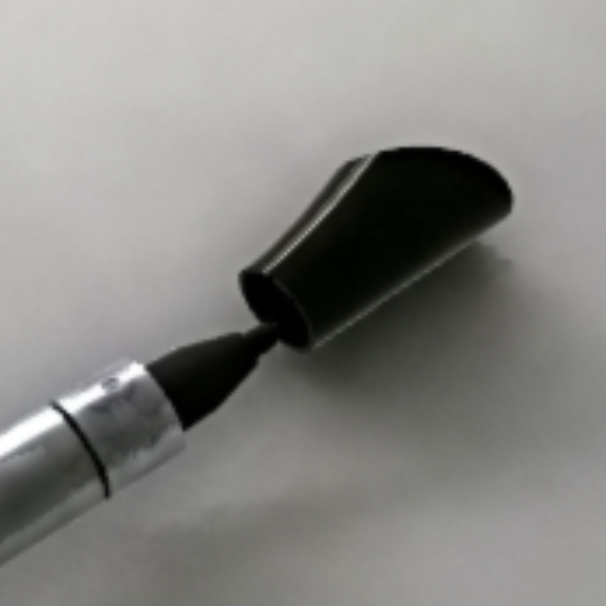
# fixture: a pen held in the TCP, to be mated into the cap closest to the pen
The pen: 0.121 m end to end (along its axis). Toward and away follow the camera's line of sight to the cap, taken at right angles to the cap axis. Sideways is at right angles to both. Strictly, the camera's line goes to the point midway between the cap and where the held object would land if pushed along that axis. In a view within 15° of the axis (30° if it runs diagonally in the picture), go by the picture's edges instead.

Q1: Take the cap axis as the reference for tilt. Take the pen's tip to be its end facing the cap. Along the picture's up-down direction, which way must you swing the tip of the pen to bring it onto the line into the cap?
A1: Upward

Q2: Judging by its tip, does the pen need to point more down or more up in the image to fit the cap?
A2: up

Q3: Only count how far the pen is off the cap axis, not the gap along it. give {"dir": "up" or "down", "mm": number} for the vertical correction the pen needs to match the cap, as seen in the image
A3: {"dir": "up", "mm": 2}

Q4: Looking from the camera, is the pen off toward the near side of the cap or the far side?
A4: Near side

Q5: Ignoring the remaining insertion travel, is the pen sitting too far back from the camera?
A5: No.

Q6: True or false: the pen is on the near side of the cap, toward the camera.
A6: True

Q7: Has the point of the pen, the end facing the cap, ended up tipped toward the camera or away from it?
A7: Away from it
